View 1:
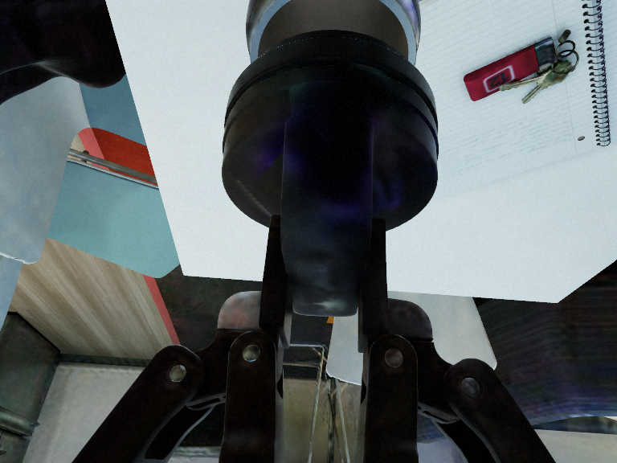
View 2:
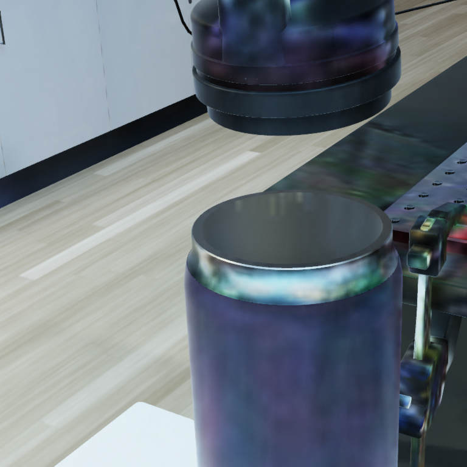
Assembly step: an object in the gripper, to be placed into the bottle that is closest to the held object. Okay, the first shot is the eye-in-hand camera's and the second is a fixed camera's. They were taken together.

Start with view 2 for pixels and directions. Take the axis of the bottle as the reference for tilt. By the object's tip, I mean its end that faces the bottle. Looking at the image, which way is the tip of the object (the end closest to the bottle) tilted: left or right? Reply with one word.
right

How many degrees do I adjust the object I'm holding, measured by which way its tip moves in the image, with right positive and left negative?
-3.3°

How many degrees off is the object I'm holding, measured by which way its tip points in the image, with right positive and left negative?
3.3°

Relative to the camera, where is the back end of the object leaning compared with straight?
Toward the camera

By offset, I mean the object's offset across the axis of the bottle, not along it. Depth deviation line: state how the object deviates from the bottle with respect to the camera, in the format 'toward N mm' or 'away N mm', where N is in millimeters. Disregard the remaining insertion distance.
away 11.5 mm

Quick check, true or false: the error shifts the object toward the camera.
False

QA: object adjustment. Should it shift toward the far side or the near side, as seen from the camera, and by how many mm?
Near side, 11.5 mm

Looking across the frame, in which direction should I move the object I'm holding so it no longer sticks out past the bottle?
To the left.
